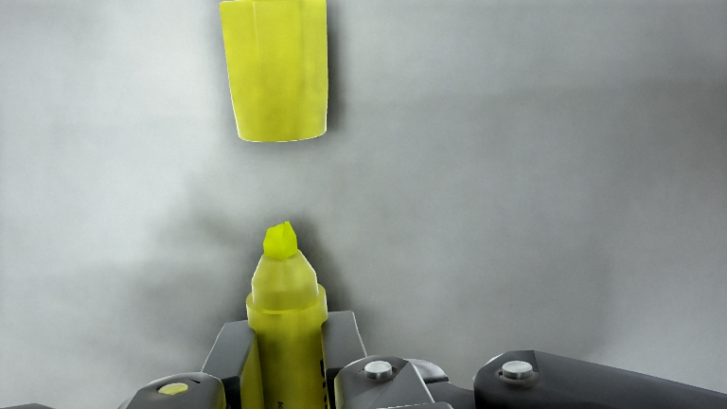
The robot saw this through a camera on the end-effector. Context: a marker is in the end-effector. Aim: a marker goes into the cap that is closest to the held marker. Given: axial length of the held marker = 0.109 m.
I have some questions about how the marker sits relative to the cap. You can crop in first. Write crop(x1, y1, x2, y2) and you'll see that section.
crop(130, 60, 430, 360)
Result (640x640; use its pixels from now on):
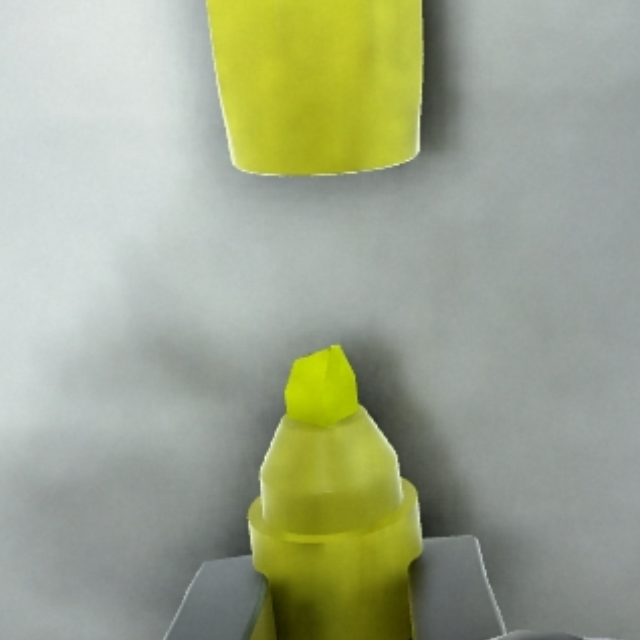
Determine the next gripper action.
It's lined up and straight, so guide it straight in.
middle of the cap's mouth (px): (326, 158)
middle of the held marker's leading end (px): (319, 343)
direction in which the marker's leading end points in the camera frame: [-0.06, -0.96, -0.28]
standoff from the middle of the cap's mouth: 16.7 mm
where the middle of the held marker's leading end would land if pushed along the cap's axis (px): (304, 160)
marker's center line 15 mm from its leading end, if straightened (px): (332, 494)
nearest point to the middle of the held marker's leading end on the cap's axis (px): (341, 340)
